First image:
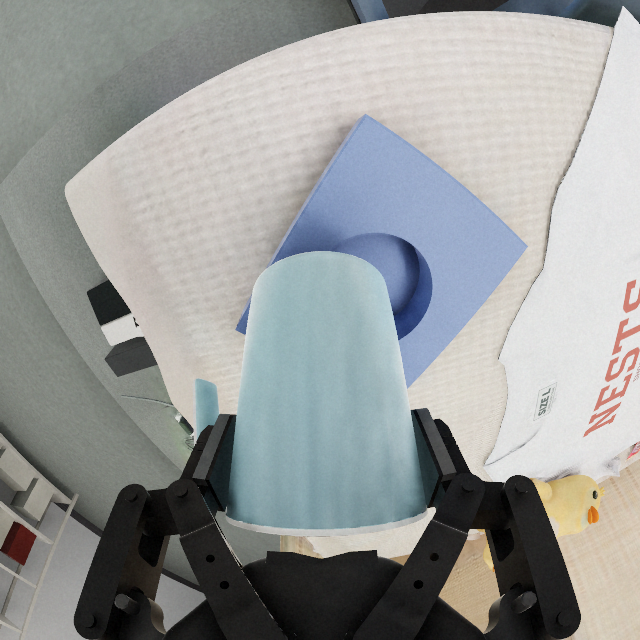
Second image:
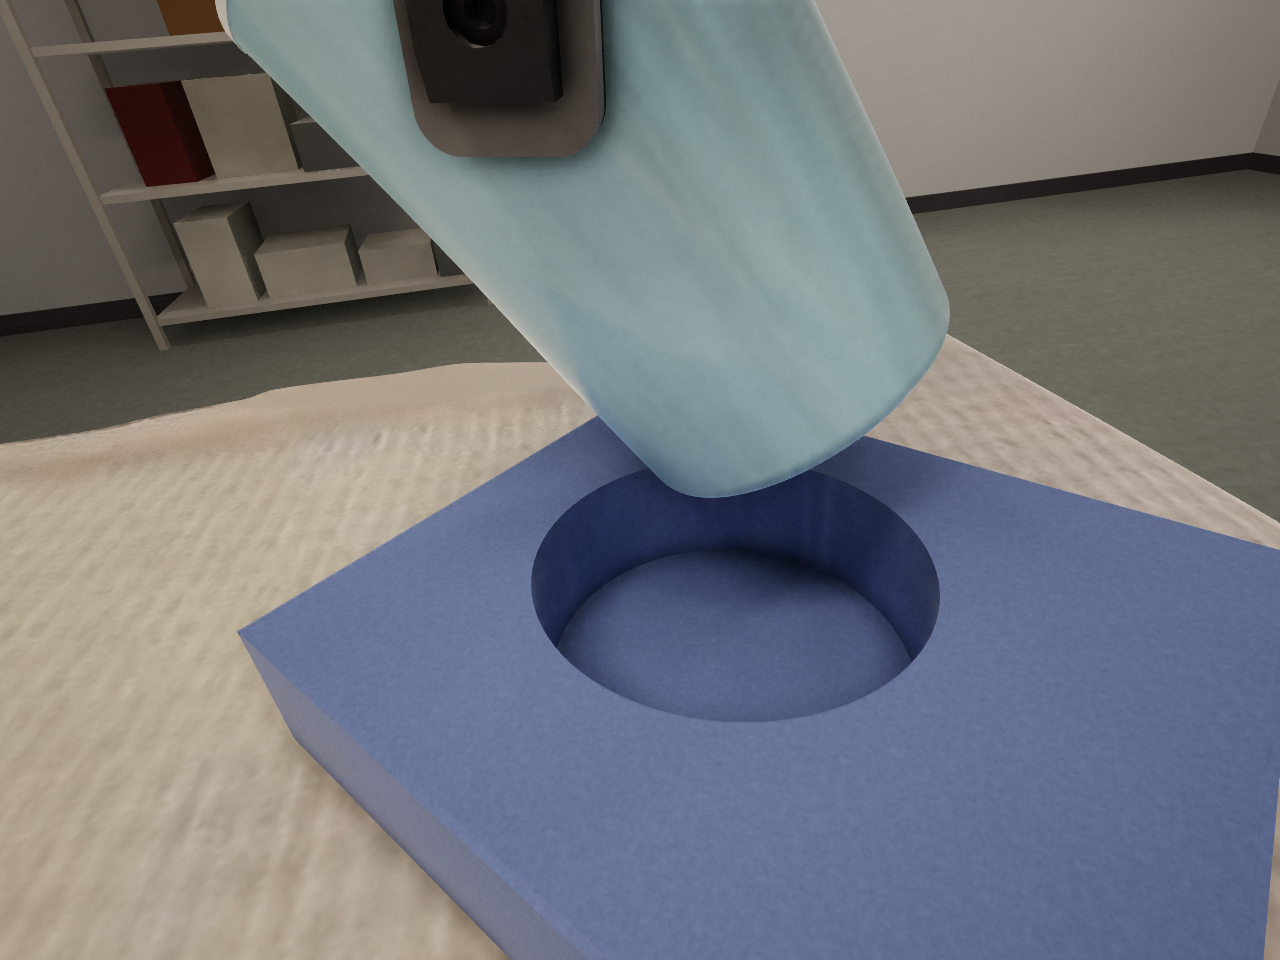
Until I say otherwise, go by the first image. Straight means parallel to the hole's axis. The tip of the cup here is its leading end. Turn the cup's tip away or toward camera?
away
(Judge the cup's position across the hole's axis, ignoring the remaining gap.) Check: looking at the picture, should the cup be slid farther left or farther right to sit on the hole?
Farther right
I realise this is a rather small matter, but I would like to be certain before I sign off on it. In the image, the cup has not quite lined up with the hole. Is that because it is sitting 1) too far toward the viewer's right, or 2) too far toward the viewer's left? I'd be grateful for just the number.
2
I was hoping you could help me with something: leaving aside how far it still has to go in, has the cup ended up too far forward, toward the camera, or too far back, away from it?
forward
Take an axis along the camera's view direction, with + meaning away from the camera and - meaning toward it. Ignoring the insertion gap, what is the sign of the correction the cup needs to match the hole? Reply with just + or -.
+
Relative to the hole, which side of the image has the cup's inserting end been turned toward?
Right
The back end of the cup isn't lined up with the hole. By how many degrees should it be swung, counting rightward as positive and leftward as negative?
+5°
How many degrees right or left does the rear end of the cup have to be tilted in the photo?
5° right.
